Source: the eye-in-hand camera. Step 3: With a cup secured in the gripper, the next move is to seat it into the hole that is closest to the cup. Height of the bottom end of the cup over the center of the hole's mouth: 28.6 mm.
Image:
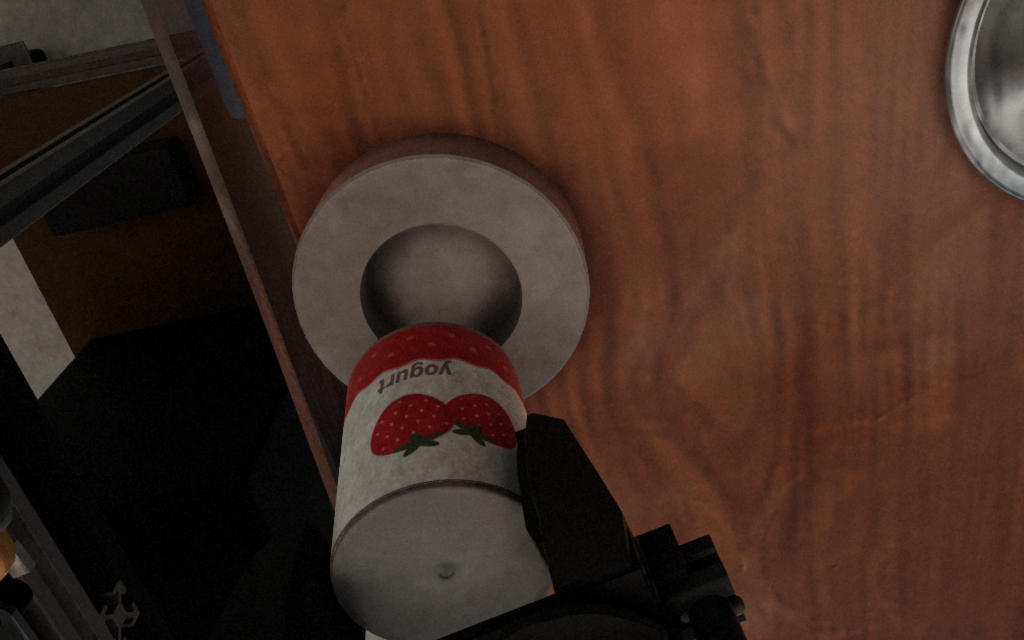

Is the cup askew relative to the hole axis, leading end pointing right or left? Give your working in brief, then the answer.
Leading end at (434, 393)
50 mm back along its center line: (443, 535)
If it were straight, that would be at (413, 531)
The difference has a component of 30.1 px right
At about 4.91 px/mm, that's 30.1 / 4.91 = 6.1 mm
Its tail end leans asin(6.1 / 50) = 7° that way, so its leading end points left
Final answer: left
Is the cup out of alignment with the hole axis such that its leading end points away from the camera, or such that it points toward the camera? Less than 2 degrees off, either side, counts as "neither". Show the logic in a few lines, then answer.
Leading end at (434, 393)
50 mm back along its center line: (443, 535)
If it were straight, that would be at (413, 531)
The difference has a component of 1.5 px away from the camera
At about 3.67 px/mm, that's 1.5 / 3.67 = 0.4 mm
Its tail end leans asin(0.4 / 50) = 0° that way
Final answer: neither
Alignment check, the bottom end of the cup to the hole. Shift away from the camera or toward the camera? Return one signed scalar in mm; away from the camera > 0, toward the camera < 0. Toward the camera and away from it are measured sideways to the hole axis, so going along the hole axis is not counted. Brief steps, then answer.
Leading end at (434, 393), hole at (441, 299)
Gap along the axis ≈ 28.6 mm
Pushed straight in, it lands at (442, 337)
Its miss has a component of 37.8 px away from the camera
Scale that way ≈ 3.08 px/mm
Offset = 37.8 / 3.08 = 12.3 mm
Final answer: -12.3
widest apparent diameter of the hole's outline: 162 px
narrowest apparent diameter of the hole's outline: 142 px
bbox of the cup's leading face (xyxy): [348, 320, 517, 459]
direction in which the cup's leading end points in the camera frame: [-0.12, -0.51, 0.85]
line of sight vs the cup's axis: 36 degrees
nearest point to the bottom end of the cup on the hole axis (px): (432, 352)
